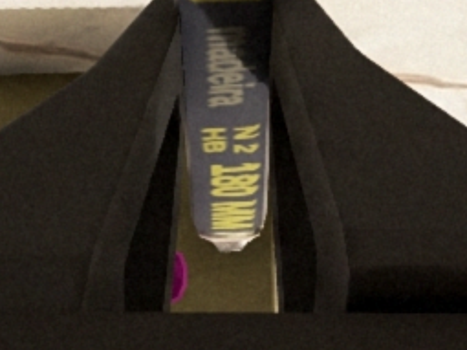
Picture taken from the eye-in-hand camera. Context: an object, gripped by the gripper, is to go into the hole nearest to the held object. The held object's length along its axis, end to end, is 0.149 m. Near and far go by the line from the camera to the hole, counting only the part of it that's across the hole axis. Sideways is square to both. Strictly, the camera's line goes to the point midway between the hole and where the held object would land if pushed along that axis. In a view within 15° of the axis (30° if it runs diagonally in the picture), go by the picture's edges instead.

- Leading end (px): [230, 248]
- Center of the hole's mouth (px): [142, 277]
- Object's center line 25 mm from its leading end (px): [229, 193]
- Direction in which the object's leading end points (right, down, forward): [-0.05, 0.45, 0.89]
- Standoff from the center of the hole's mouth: 8.2 mm
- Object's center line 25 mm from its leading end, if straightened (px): [218, 203]
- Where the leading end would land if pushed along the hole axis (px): [233, 261]
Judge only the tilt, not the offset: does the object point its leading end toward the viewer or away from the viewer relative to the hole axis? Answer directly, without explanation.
Toward
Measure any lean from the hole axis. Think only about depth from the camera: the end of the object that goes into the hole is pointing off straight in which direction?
Toward the camera
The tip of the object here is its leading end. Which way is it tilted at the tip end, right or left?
left
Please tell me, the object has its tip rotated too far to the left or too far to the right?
Too far to the left.
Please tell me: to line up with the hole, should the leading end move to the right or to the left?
Left
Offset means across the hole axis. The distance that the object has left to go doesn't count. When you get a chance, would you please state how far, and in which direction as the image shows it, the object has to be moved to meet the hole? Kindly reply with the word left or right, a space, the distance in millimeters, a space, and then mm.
left 18.0 mm
